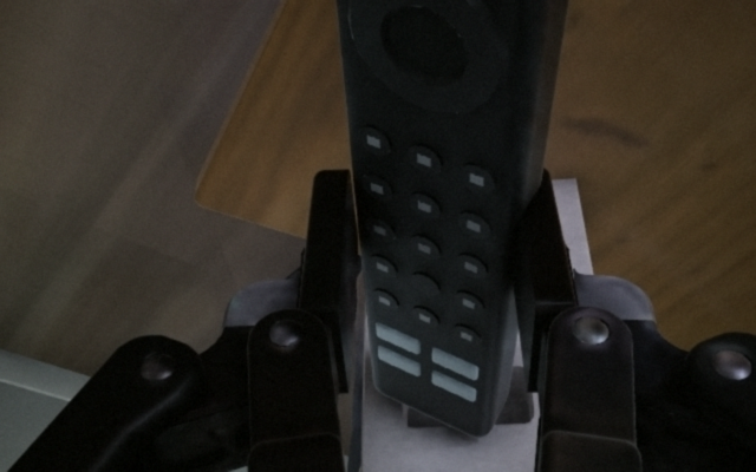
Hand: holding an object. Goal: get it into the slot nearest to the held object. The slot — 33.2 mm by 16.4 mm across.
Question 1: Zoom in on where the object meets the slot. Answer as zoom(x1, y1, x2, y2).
zoom(200, 12, 660, 472)
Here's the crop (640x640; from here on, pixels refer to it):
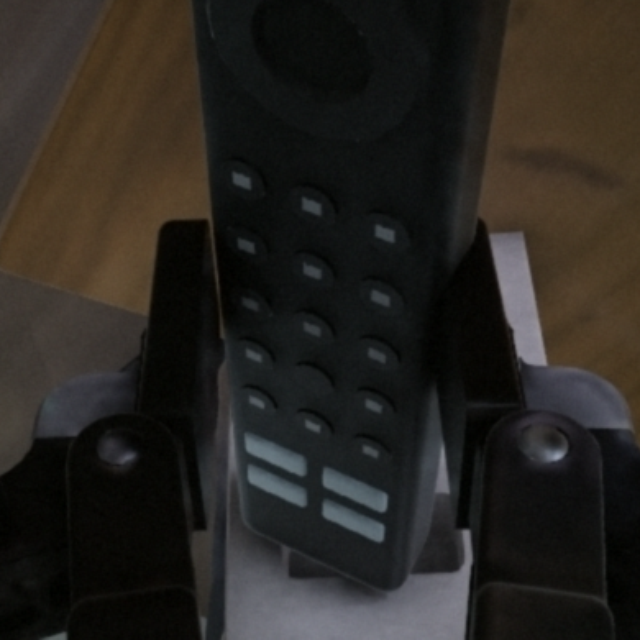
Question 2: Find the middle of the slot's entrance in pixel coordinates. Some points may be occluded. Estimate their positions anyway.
(371, 535)
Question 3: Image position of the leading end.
(334, 533)
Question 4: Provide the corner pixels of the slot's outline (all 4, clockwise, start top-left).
(281, 500), (457, 491), (467, 572), (282, 579)
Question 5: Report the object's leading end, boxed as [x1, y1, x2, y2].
[245, 470, 425, 601]
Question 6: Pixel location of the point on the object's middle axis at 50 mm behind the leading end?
(339, 374)
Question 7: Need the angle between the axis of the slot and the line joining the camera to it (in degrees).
28°
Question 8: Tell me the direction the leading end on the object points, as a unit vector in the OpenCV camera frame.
[0.04, 0.62, 0.78]
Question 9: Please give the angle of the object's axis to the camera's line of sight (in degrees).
28°
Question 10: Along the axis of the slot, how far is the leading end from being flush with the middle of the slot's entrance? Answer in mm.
1.4 mm
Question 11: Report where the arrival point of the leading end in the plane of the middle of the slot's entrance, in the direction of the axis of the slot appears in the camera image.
(335, 536)
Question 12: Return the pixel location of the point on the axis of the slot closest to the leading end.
(371, 531)
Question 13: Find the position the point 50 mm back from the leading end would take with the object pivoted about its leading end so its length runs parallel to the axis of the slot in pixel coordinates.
(317, 374)
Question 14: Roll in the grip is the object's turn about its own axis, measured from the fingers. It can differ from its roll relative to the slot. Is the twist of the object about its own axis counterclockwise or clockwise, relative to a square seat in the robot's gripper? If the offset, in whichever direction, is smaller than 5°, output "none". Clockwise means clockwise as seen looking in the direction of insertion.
clockwise
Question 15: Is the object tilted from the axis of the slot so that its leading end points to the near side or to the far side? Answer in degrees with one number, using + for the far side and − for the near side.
0
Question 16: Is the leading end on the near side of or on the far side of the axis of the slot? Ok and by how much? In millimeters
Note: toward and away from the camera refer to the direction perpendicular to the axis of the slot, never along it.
far side, 0.2 mm
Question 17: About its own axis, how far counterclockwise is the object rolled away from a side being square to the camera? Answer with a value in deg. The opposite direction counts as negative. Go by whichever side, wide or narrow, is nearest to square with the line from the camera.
-24
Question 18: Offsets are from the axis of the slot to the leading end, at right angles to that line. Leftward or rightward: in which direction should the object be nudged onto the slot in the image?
Rightward
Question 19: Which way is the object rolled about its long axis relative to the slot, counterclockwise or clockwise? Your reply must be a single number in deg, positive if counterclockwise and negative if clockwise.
-28
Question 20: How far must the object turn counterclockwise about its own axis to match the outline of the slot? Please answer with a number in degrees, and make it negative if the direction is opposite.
28
